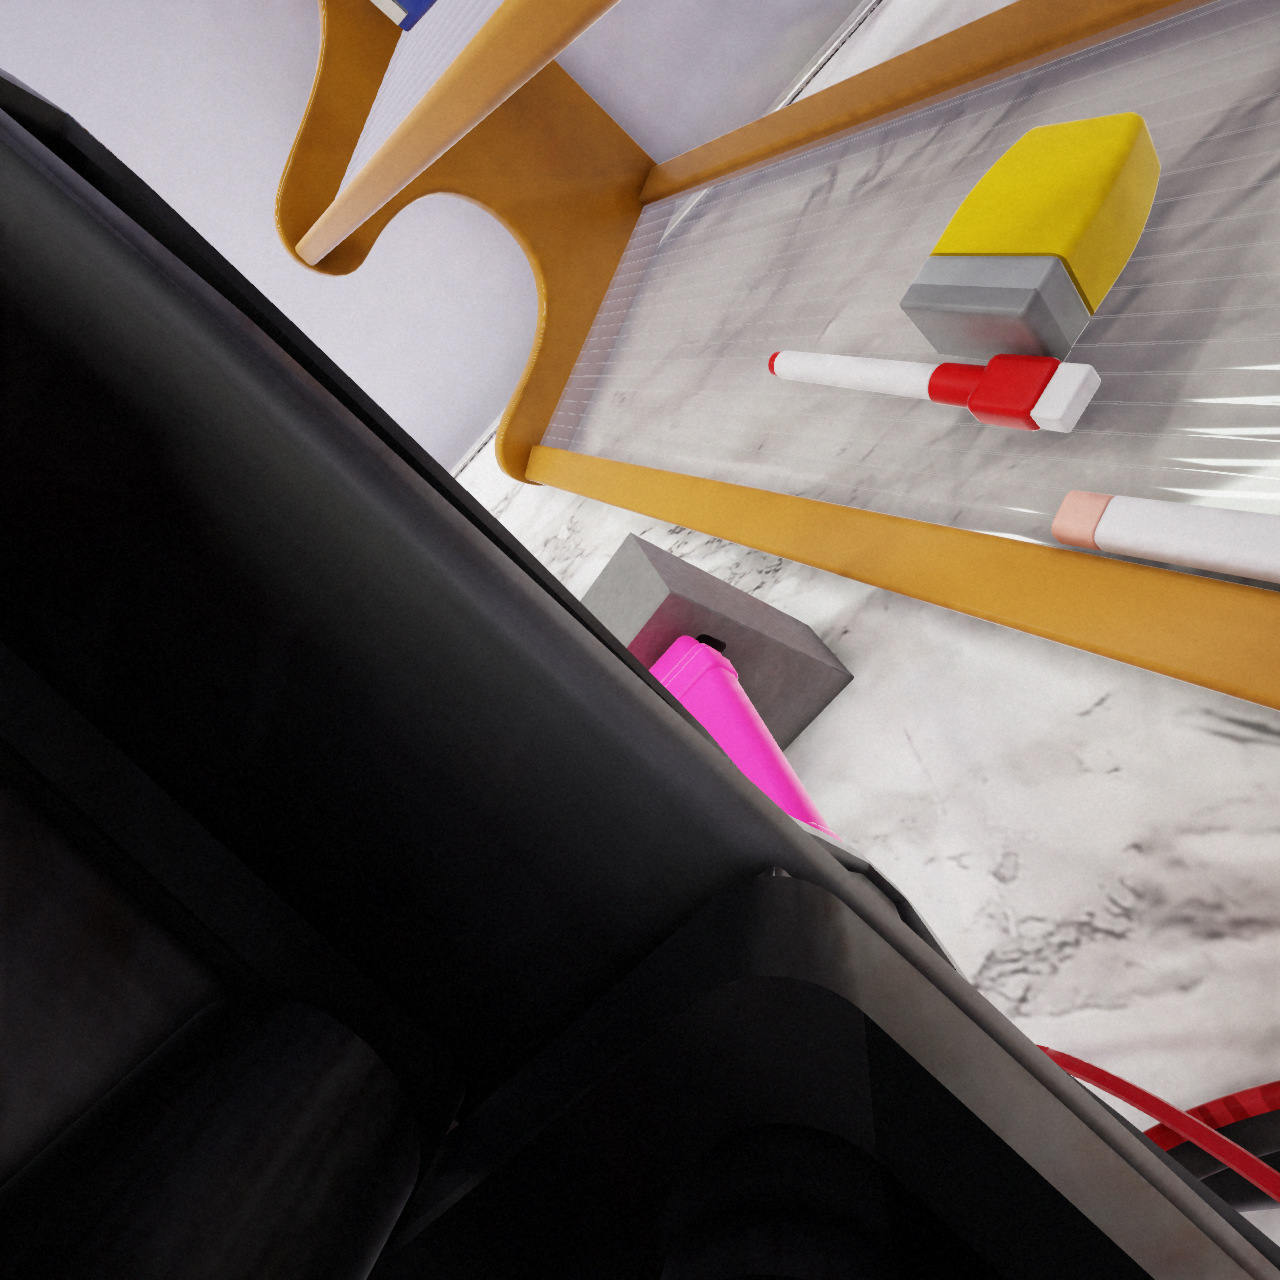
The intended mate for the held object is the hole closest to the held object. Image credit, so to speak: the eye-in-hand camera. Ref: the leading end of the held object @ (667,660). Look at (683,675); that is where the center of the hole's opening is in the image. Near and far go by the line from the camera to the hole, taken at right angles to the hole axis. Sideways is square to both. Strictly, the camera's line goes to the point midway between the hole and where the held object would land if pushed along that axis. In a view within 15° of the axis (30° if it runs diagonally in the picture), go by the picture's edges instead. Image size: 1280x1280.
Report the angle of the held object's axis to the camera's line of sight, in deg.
41°
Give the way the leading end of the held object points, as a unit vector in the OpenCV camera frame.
[-0.26, -0.56, 0.79]
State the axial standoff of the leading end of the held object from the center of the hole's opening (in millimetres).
1 mm
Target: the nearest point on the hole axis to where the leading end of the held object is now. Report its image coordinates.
(685,678)
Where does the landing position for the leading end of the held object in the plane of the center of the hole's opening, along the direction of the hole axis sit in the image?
(665,657)
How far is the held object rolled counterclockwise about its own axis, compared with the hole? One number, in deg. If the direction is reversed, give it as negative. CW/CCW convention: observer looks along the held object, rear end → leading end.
-4
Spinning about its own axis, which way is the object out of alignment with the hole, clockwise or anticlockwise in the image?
It's out clockwise.
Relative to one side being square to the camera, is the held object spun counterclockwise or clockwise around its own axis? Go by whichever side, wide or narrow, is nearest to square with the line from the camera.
counterclockwise
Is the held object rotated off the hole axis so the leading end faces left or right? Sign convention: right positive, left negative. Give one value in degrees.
3
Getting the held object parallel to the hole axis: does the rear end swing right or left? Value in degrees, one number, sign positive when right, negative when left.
3
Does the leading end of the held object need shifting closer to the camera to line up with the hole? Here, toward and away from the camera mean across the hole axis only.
no
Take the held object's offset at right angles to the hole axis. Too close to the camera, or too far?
Too close.
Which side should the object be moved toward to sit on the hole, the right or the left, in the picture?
right
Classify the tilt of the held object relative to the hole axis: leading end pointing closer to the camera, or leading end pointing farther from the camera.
farther
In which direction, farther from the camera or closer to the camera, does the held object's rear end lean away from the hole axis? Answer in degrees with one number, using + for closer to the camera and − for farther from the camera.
7
